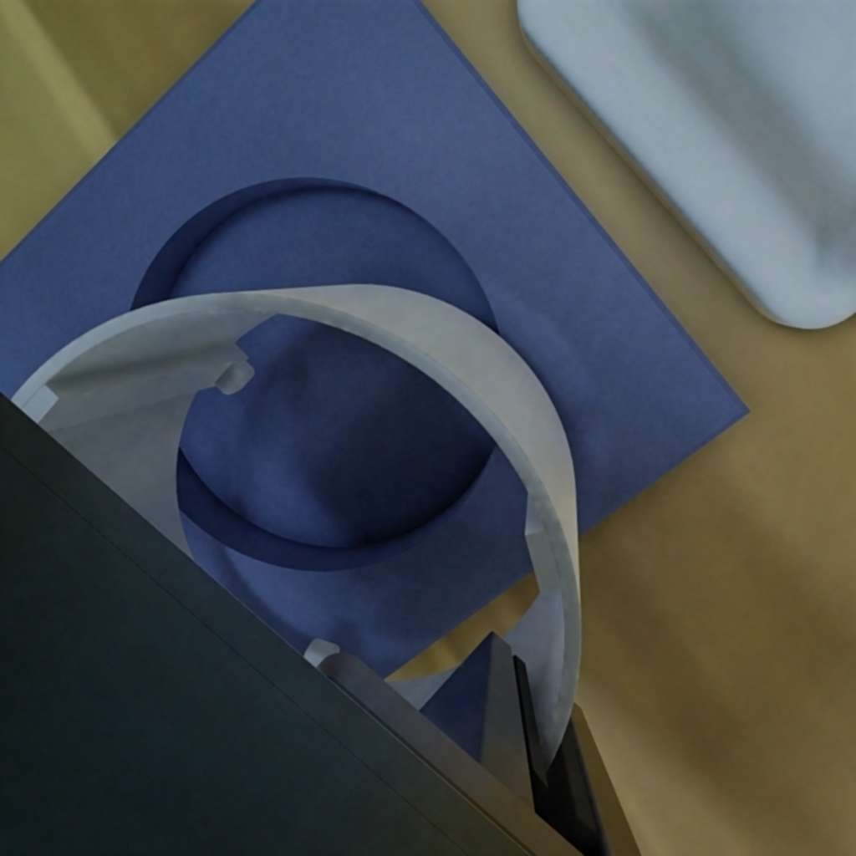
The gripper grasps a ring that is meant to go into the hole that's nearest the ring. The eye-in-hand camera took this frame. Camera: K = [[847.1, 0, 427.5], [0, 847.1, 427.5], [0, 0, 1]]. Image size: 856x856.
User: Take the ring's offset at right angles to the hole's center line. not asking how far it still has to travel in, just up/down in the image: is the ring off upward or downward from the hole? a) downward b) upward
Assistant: a

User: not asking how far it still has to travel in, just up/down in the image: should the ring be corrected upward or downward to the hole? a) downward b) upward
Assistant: b
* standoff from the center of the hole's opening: 15 mm
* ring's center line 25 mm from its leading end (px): x=329, y=534
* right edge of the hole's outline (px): x=505, y=386
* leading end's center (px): x=363, y=496
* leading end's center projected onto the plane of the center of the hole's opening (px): x=379, y=478
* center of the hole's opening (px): x=307, y=382

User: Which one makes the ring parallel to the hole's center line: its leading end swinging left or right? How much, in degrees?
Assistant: 0°
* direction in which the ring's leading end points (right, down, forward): [0.16, -0.18, 0.97]
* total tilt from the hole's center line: 1°
